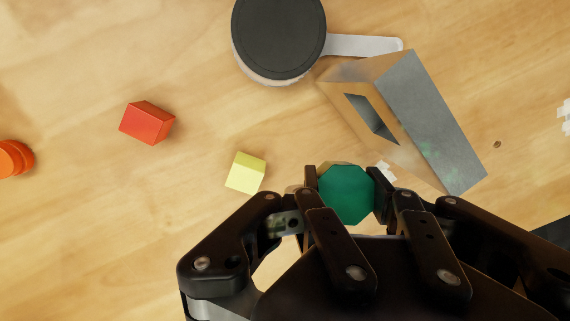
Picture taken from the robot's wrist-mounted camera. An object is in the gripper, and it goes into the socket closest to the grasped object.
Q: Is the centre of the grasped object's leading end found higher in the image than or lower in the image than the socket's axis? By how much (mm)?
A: Lower, 24.1 mm

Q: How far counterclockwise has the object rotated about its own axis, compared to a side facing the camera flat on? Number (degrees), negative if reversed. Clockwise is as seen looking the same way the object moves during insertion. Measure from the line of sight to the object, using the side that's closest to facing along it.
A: -15

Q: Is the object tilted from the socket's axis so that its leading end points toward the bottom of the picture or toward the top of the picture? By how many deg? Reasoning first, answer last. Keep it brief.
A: Leading end at (359, 171)
30 mm back along its center line: (327, 201)
If it were straight, that would be at (325, 198)
The difference has a component of 3.3 px toward the bottom of the picture
At about 1.48 px/mm, that's 3.3 / 1.48 = 2.2 mm
Its tail end leans asin(2.2 / 30) = 4° that way, so its leading end points toward the top of the picture
=> Up, 4 deg

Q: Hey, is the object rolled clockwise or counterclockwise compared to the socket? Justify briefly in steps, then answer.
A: Across its leading end, its midline runs from (350, 161) to (369, 180)
Matched to the socket, that would run from (351, 162) to (367, 179)
So it's rolled about 16° counterclockwise
=> Counterclockwise
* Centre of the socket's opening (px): (369, 117)
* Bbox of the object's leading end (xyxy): [344, 159, 378, 185]
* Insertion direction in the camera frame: [0.75, -0.64, -0.14]
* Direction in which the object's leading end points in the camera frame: [0.72, -0.70, -0.07]
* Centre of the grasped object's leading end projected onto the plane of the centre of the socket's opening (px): (394, 142)
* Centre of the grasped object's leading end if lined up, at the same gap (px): (336, 144)
